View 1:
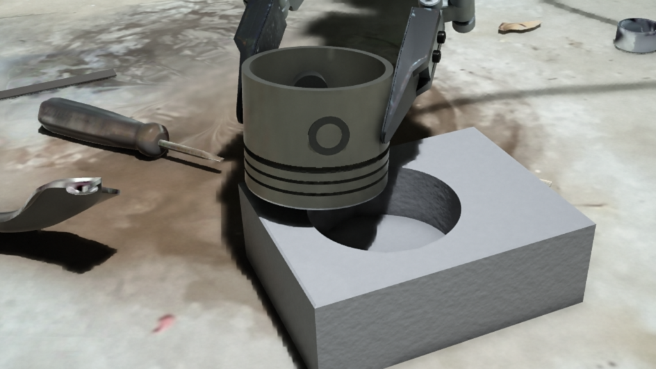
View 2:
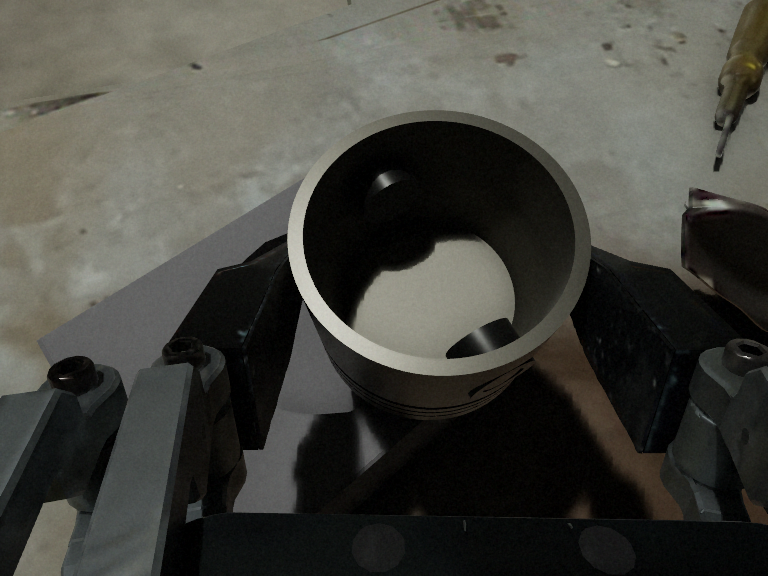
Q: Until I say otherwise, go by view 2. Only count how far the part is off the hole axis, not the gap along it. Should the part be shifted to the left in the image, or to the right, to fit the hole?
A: It should be shifted to the left.

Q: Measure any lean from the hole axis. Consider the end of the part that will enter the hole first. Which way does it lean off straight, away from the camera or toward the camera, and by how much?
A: Away from the camera, 7°

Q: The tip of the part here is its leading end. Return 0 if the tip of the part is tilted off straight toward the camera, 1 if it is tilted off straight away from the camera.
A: 1

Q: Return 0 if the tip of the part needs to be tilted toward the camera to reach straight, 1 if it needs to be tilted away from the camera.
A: 0

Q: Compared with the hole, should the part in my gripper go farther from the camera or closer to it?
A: It should go farther from the camera.

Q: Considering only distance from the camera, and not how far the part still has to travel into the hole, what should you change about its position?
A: Move it farther from the camera
